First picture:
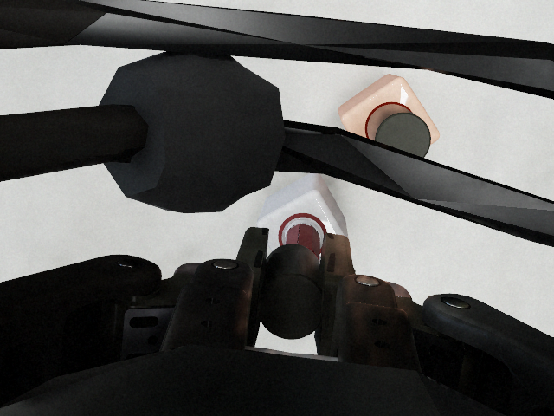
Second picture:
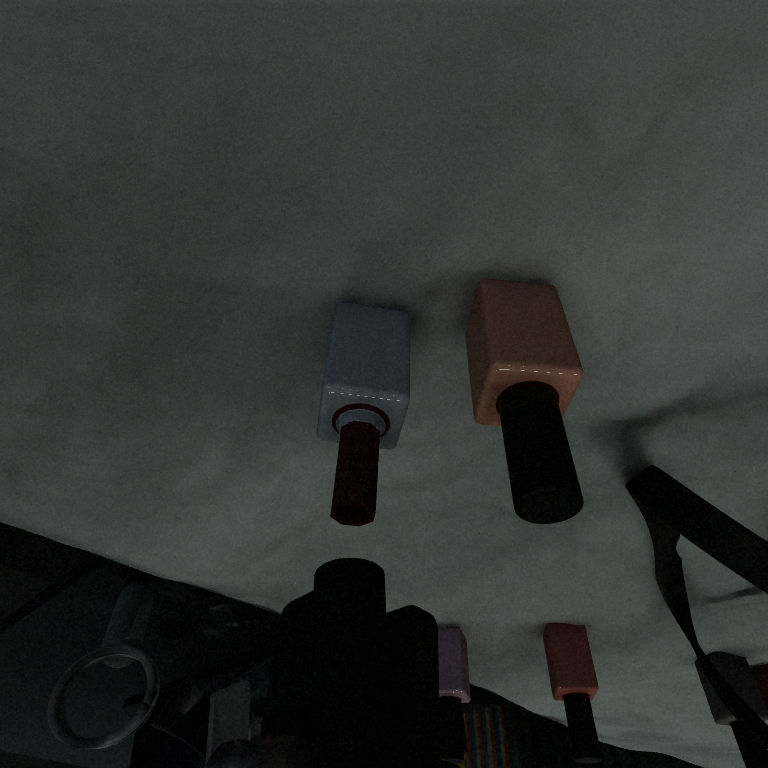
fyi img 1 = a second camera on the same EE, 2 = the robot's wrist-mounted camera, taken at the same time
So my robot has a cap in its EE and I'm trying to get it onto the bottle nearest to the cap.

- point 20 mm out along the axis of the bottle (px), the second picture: (346, 586)
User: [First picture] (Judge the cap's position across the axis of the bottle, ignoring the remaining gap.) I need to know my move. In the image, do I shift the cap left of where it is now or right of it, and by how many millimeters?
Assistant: Right of it, 2 mm
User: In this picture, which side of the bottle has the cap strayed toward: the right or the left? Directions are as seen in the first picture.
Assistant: It has strayed toward the left.
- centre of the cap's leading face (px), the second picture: (349, 574)
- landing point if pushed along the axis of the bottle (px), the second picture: (355, 506)
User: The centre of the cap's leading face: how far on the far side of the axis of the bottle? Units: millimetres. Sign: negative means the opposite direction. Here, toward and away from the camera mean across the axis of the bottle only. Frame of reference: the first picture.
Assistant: -3
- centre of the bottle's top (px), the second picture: (353, 514)
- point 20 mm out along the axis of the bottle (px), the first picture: (298, 284)
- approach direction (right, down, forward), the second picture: [0.04, -0.71, 0.71]
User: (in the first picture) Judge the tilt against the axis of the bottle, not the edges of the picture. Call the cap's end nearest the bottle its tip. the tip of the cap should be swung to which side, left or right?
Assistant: right
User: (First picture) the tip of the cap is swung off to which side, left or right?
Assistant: left
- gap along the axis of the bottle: 19 mm
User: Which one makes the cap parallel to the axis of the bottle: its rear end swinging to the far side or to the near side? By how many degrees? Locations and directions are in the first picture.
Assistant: 4.3° to the far side
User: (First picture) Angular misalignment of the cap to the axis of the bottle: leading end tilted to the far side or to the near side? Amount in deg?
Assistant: 4.3° to the far side
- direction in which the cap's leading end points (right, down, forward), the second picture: [-0.04, -0.69, 0.73]
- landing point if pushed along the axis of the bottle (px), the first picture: (294, 252)
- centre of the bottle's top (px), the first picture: (300, 263)
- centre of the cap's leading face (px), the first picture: (292, 271)
